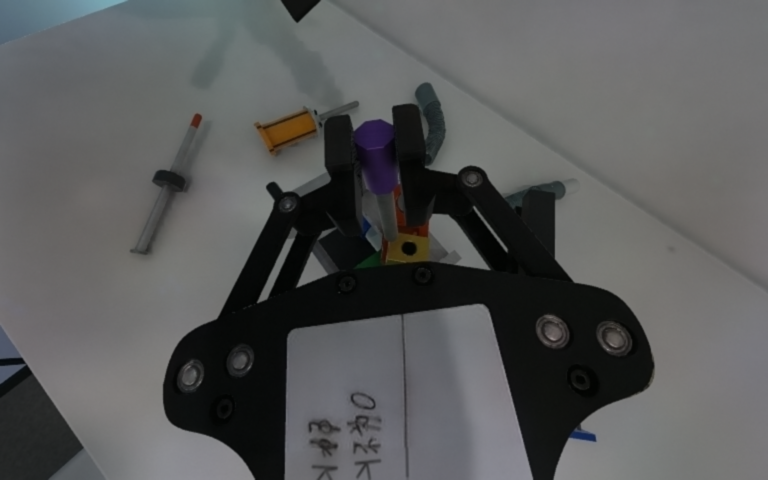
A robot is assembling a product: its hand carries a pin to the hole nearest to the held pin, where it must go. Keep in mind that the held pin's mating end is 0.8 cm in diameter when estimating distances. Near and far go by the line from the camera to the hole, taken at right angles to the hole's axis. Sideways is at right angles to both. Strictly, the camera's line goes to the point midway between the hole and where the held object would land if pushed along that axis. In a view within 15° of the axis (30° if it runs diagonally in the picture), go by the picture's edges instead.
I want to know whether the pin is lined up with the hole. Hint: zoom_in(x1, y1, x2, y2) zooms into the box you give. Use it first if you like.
zoom_in(340, 210, 440, 310)
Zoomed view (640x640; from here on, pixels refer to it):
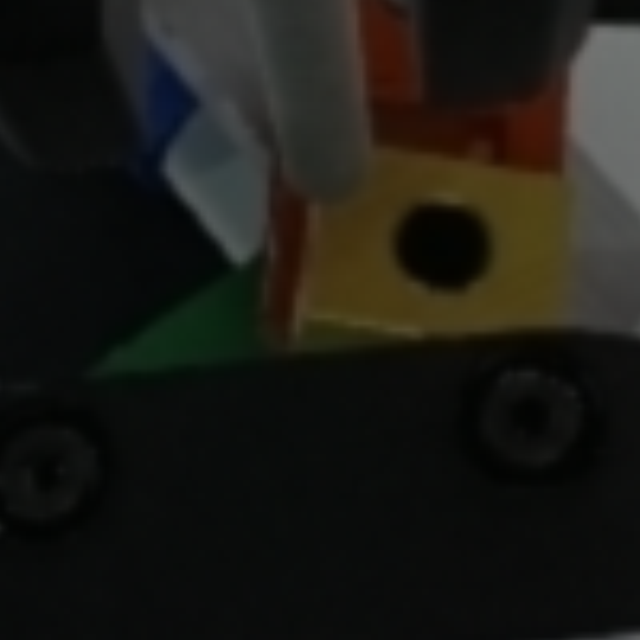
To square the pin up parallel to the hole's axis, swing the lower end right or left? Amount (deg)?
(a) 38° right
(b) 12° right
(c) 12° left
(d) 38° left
c
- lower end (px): x=332, y=183
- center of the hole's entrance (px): x=443, y=245
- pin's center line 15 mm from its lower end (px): x=318, y=104
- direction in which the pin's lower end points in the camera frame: [0.10, 0.43, 0.89]
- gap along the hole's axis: 3.5 mm
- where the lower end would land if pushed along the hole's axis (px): x=327, y=197
